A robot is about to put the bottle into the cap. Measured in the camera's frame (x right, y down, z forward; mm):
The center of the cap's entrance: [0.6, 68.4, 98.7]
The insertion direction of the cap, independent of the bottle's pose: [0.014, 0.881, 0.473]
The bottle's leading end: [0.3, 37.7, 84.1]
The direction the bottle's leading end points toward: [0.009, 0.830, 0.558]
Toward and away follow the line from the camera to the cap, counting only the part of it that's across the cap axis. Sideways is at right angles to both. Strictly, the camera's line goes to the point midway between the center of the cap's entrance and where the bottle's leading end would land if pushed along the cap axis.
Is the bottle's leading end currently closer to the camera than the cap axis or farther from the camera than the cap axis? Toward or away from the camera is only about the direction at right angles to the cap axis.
Farther
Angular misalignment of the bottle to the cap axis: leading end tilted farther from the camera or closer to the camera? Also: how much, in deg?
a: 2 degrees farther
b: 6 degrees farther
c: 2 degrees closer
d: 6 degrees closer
b
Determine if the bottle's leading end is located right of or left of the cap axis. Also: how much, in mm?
Right, 0.1 mm
